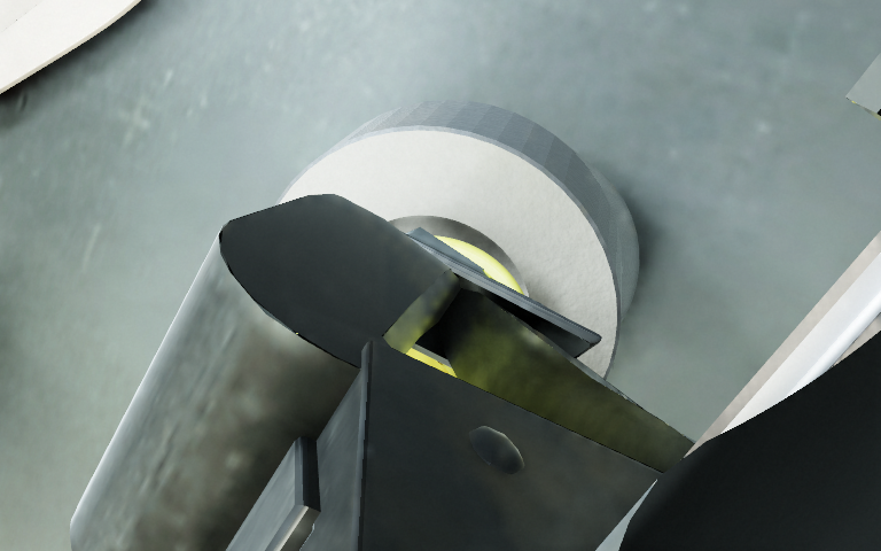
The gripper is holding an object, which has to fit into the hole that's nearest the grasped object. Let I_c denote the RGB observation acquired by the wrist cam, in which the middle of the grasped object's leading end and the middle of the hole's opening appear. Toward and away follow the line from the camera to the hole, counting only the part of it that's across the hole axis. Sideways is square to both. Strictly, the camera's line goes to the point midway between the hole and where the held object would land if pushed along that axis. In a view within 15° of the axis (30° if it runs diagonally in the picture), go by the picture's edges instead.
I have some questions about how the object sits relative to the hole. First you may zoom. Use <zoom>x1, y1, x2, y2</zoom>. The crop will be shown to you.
<zoom>310, 80, 730, 500</zoom>
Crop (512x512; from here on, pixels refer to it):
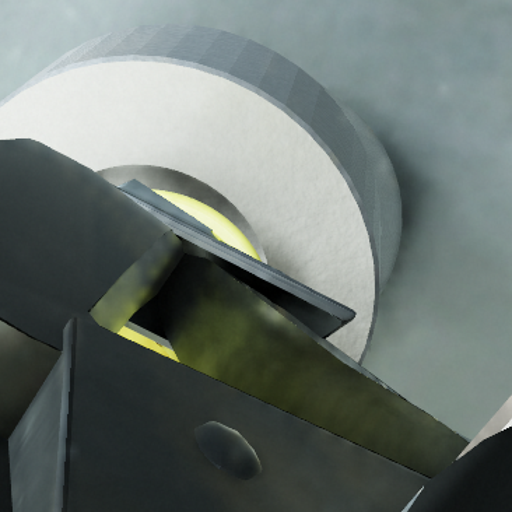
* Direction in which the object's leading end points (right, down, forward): [0.21, -0.28, 0.94]
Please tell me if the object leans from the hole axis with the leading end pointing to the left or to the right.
Right
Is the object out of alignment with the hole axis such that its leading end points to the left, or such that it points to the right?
Right
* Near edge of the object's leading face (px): [206, 203]
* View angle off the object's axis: 24°
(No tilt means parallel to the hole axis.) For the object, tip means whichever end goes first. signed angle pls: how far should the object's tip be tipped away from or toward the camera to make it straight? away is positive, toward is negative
-5°
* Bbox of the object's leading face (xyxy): [34, 188, 275, 422]
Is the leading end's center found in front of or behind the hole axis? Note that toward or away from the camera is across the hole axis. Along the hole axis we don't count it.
In front
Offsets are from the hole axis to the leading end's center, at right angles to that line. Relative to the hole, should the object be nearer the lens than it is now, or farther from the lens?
Farther
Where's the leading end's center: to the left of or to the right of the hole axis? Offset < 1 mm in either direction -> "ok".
Right
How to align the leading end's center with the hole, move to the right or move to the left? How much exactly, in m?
0.0024 m left
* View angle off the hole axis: 28°
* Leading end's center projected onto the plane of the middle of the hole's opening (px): [165, 281]
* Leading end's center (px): [152, 308]
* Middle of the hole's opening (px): [146, 282]
